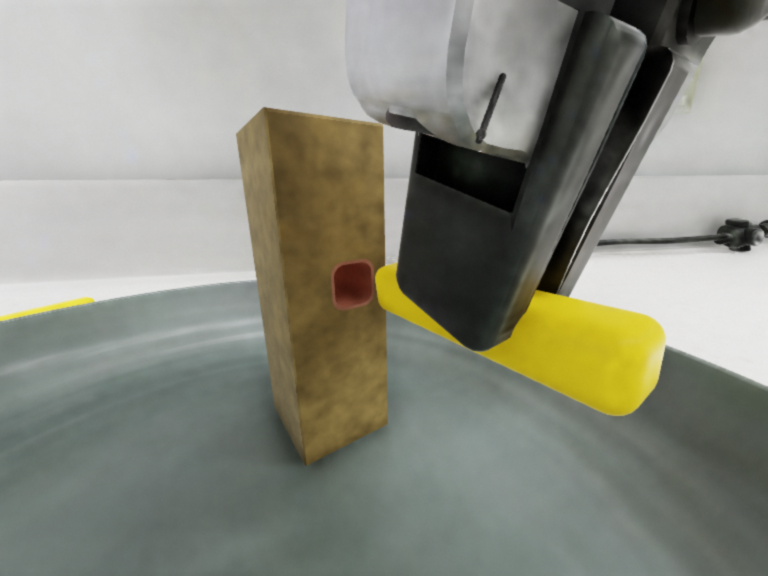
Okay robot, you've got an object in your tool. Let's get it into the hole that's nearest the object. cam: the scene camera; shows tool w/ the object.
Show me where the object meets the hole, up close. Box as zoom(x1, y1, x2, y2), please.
zoom(310, 220, 420, 330)
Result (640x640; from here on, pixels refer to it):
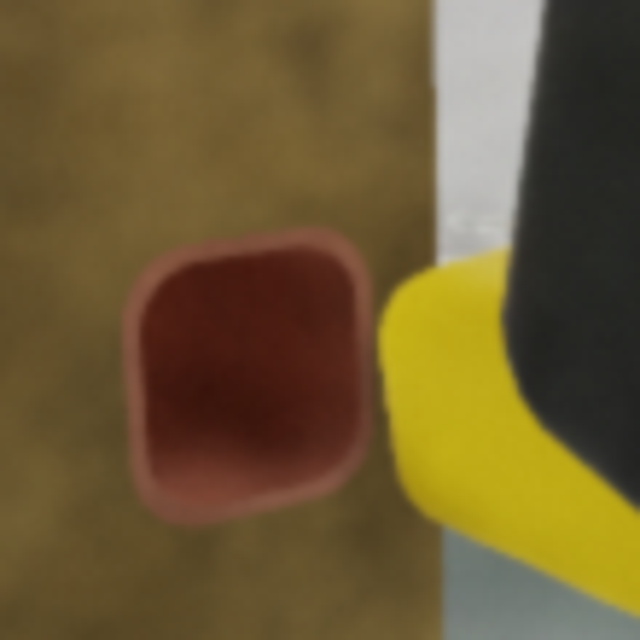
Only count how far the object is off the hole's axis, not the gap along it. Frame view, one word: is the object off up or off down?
up
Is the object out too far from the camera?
Yes
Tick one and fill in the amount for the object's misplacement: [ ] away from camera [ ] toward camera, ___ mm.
Away from camera, 3.2 mm
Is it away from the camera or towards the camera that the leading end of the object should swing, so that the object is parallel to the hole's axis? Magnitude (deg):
Towards, 1°
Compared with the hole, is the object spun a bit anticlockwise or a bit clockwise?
anticlockwise
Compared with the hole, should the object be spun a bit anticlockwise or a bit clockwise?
clockwise
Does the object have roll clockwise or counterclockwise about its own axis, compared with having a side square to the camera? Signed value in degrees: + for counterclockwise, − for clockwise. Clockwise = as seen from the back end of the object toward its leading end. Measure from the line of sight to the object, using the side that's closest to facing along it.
32
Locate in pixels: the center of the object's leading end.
(466, 367)
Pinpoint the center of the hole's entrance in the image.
(254, 376)
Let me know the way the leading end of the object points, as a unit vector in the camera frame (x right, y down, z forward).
[-0.56, -0.21, 0.80]
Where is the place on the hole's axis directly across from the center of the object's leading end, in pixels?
(377, 431)
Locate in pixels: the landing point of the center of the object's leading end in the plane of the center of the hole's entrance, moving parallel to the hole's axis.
(338, 320)
